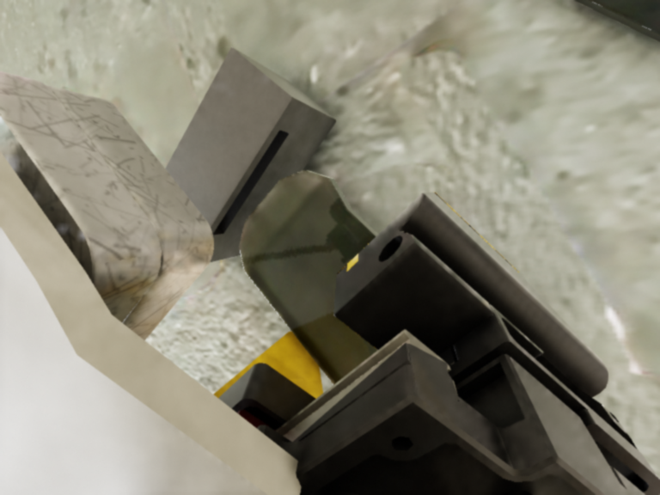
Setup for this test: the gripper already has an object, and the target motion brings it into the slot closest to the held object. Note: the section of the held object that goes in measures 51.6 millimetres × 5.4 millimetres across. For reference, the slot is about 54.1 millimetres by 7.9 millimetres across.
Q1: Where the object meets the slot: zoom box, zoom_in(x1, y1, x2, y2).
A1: zoom_in(150, 90, 380, 320)
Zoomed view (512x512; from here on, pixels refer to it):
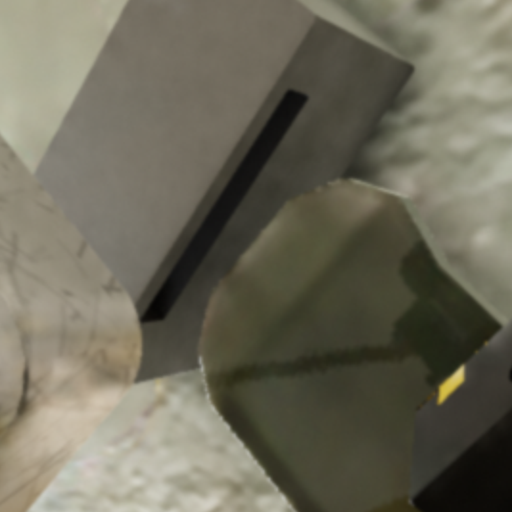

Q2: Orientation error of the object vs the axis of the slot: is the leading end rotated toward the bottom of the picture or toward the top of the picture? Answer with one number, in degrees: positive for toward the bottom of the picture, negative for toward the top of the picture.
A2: -5

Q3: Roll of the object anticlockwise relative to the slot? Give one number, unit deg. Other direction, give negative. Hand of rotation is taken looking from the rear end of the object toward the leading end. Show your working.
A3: Across its leading end, its midline runs from (210, 301) to (298, 191)
Matched to the slot, that would run from (209, 301) to (299, 191)
So it's rolled about 1° anticlockwise
So: 1

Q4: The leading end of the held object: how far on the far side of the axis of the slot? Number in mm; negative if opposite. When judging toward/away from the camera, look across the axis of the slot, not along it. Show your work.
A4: Leading end at (252, 248), slot at (221, 213)
Gap along the axis ≈ 7.1 mm
Pushed straight in, it lands at (227, 224)
Its miss has a component of 12.6 px further from the camera
Scale that way ≈ 2.41 px/mm
Offset = 12.6 / 2.41 = 5.2 mm
So: 5.2

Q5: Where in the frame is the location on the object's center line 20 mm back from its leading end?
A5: (318, 323)

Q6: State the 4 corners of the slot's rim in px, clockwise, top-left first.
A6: (288, 88), (310, 95), (163, 319), (137, 323)

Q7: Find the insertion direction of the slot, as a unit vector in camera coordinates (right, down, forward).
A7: [-0.72, -0.66, 0.21]

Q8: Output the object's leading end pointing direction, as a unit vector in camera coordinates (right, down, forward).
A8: [-0.65, -0.73, 0.20]
